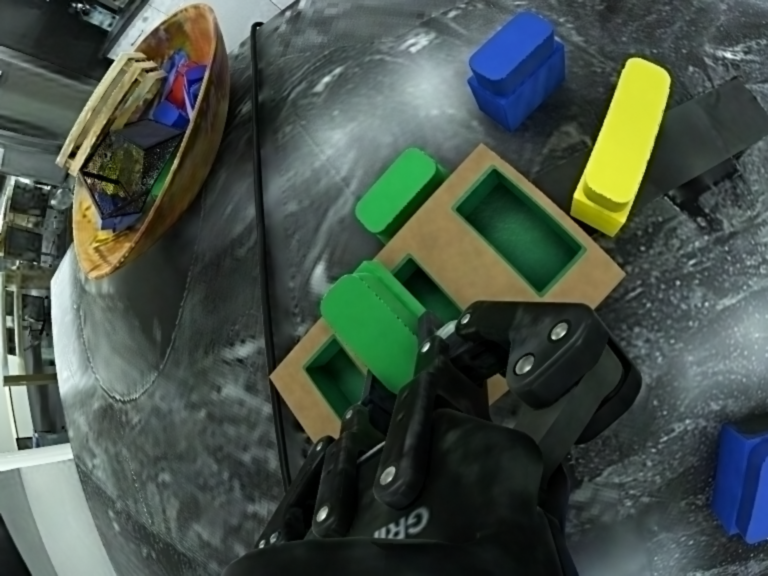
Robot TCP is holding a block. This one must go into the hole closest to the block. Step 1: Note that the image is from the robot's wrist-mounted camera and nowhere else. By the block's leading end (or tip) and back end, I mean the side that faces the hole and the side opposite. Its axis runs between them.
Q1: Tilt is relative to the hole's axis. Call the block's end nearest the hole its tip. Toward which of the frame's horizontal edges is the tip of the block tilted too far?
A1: Toward the top edge
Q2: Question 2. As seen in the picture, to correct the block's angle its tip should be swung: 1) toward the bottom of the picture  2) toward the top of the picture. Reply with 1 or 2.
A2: 1
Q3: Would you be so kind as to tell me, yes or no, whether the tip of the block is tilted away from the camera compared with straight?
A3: Yes
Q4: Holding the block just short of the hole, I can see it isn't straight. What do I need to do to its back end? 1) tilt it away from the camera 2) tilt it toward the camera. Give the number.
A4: 1
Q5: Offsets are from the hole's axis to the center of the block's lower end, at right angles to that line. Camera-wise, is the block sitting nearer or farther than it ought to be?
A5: farther
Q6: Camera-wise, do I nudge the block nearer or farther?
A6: nearer
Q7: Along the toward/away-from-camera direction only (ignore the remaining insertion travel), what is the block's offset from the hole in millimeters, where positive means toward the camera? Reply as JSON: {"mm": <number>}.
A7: {"mm": -13}
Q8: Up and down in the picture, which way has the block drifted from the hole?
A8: Down
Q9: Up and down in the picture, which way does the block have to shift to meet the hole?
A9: Up
